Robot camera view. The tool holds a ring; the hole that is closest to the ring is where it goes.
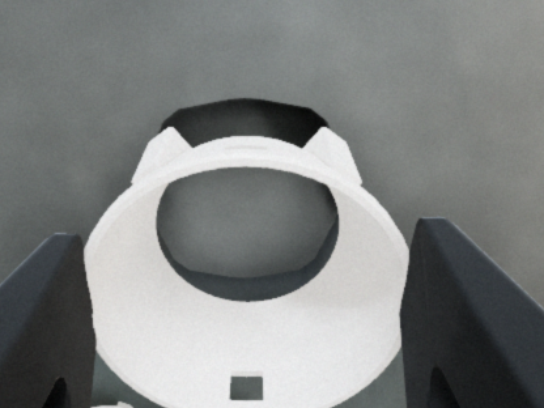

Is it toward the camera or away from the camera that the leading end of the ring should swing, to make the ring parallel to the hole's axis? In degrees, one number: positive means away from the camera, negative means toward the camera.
11
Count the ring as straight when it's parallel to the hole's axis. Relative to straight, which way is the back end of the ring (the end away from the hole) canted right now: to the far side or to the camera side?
Far side
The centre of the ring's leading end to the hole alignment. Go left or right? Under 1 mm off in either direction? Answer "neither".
neither
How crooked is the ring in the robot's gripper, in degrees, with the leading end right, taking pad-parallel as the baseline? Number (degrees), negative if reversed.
0
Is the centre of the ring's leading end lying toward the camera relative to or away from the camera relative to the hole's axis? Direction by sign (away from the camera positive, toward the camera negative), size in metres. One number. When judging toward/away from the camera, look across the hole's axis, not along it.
-0.0030
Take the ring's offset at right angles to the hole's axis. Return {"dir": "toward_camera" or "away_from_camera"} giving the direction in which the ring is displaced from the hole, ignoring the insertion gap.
{"dir": "toward_camera"}
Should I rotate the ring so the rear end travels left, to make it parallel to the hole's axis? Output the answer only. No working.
No
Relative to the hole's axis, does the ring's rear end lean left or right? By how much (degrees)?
Left, 2°
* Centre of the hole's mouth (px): (244, 206)
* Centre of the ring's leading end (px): (247, 229)
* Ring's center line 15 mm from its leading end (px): (246, 295)
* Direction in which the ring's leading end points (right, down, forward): [0.02, -0.52, 0.85]
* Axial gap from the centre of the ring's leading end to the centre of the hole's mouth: 0.0193 m
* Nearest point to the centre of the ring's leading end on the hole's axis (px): (246, 249)
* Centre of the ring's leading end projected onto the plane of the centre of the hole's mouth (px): (245, 188)
